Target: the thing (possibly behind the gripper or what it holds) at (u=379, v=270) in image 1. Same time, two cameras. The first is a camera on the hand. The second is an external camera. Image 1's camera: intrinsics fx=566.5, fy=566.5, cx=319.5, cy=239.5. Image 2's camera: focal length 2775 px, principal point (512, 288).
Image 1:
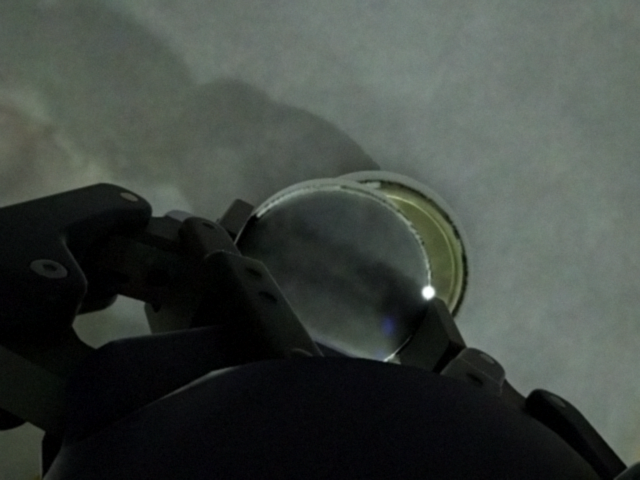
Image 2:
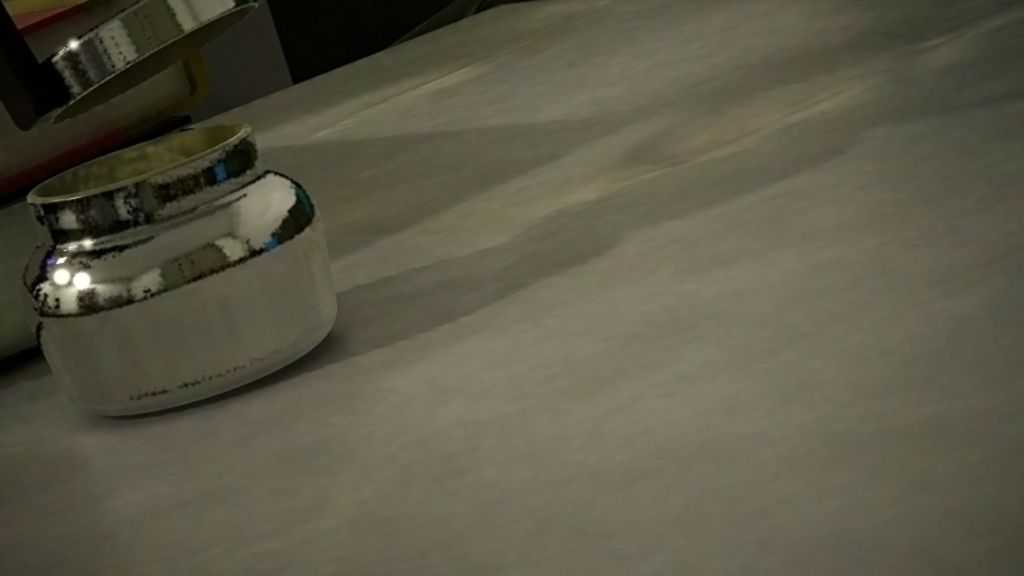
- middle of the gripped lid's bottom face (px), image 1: (329, 274)
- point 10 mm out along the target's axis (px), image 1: (382, 271)
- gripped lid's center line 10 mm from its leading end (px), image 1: (329, 284)
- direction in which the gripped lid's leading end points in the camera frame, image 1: [0.01, -0.26, 0.97]
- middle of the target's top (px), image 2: (138, 159)
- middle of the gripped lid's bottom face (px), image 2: (154, 64)
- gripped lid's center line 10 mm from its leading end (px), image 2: (135, 31)
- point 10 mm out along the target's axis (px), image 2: (126, 123)
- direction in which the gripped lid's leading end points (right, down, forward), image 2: [0.50, 0.86, 0.05]
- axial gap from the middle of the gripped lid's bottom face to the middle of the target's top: 20.9 mm
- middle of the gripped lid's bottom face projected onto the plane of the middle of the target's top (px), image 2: (179, 139)
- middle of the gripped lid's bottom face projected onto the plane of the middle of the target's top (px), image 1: (328, 272)
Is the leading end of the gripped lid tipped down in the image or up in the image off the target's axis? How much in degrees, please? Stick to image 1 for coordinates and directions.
up, 16.5°
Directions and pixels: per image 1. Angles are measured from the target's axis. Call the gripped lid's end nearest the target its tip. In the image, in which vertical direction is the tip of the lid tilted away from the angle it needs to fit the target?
Up
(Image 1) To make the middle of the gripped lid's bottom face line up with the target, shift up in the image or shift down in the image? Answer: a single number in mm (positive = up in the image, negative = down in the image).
+0.6
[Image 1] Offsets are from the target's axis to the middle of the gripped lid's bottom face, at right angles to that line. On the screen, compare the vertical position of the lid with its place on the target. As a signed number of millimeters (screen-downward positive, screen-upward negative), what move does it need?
-0.6 mm
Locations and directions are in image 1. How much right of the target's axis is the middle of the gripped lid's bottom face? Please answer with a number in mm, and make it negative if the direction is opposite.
-18.4
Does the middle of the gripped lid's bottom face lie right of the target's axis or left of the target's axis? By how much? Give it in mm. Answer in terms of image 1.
left, 18.4 mm
